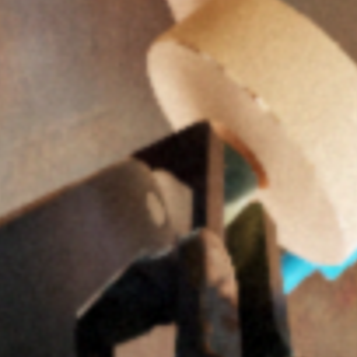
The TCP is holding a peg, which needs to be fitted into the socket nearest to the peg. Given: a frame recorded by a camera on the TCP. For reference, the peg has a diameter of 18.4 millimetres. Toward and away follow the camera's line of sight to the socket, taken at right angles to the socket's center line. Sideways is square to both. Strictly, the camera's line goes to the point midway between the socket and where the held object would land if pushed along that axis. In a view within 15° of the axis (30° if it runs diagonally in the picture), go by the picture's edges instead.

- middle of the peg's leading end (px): (228, 161)
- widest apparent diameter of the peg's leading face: 82 px
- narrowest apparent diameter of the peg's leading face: 29 px
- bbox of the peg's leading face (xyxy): [197, 131, 260, 190]
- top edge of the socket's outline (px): (209, 122)
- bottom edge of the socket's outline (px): (266, 189)
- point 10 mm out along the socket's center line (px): (206, 183)
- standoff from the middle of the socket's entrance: 3 mm
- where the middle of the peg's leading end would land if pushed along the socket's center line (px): (238, 152)
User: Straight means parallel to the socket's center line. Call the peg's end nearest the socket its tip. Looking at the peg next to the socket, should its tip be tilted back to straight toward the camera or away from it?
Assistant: Its tip should be tilted back toward the camera.
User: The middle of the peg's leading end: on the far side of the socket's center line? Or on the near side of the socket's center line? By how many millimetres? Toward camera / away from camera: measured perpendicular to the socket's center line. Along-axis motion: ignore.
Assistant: Hard to tell from this view: somewhere between 4 mm to the near side and 7 mm to the far side. A closer look or another angle would help.
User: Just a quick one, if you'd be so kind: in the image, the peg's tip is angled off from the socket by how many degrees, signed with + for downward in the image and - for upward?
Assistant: -6°
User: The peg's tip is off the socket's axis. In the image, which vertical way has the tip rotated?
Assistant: Up
